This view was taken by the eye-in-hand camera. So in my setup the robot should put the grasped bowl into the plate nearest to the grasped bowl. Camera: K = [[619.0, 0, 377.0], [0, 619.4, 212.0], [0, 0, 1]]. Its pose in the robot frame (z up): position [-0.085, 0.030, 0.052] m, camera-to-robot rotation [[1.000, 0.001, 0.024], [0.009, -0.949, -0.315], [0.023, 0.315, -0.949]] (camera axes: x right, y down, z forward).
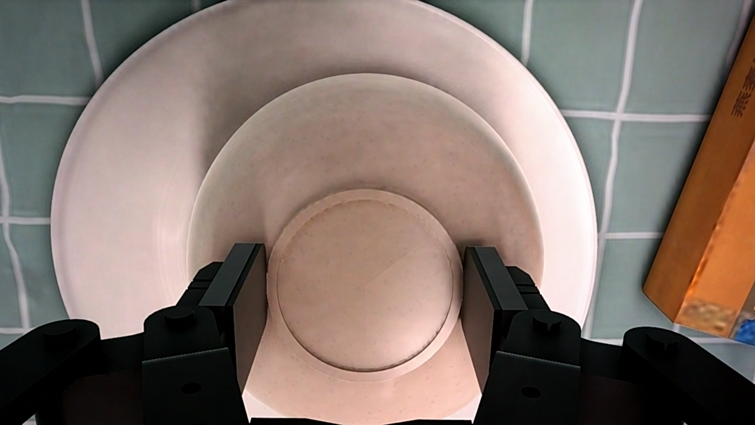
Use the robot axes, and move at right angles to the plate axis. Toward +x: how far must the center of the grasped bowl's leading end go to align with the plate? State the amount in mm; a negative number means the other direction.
-13.8

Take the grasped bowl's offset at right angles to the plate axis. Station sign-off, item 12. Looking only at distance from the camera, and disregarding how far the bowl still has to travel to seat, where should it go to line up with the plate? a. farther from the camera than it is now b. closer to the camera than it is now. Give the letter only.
a

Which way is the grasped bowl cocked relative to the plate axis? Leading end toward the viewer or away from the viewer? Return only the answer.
away

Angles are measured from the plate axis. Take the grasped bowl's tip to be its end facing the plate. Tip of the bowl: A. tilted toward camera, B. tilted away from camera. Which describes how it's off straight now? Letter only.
B

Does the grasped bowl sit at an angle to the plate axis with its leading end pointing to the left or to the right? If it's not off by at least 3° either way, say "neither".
neither

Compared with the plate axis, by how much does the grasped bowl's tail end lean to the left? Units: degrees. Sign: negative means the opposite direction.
1

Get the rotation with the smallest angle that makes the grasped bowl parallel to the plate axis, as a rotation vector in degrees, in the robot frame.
[12, 1, 0]

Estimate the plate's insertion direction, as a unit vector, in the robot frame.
[0.00, 0.00, -1.00]
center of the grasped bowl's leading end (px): (366, 248)
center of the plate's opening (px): (329, 269)
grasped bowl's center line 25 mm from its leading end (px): (365, 262)
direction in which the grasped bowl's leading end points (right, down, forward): [-0.01, -0.11, 0.99]
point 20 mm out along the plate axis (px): (327, 292)
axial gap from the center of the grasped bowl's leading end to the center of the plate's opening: 21.4 mm
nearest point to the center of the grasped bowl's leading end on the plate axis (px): (326, 294)
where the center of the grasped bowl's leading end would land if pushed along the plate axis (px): (366, 227)
